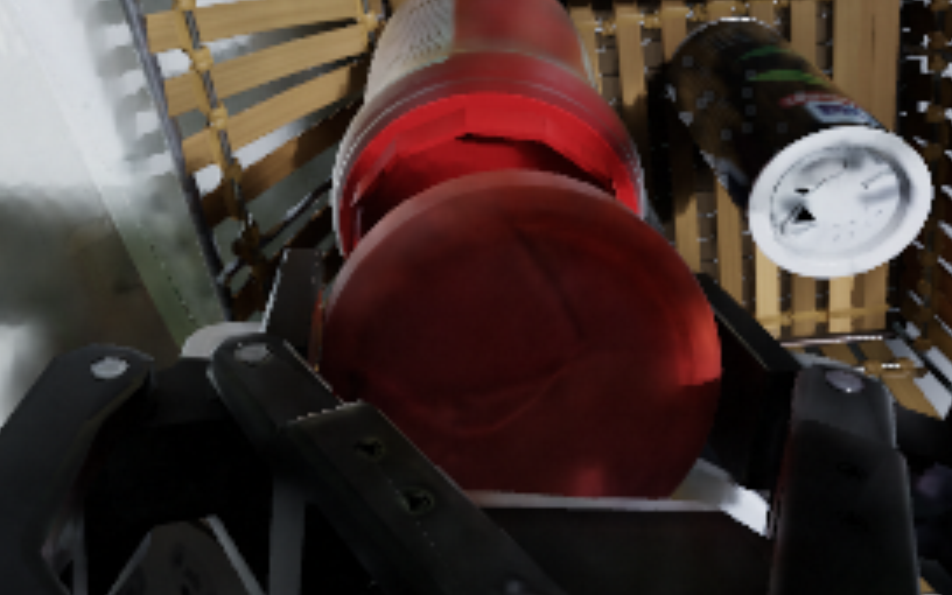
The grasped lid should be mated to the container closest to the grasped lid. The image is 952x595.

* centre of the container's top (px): (486, 257)
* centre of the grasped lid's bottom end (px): (507, 351)
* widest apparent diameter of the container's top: 288 px
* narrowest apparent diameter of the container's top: 243 px
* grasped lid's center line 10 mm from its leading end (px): (518, 378)
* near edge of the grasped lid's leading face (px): (491, 169)
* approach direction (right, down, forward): [0.12, -0.40, 0.91]
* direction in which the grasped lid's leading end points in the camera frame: [0.01, -0.17, 0.99]
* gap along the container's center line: 26.8 mm
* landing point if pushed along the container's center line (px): (501, 265)

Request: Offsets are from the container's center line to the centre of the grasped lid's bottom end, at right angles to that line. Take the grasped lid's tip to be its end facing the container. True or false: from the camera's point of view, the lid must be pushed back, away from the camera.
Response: False

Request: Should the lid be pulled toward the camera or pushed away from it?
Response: pulled

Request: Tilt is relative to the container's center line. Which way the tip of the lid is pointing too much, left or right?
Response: It points too much to the left.

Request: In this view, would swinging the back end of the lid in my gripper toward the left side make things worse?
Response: No

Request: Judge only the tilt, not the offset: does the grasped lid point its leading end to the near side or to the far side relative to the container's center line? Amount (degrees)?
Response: far side, 13°

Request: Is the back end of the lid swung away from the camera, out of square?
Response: No
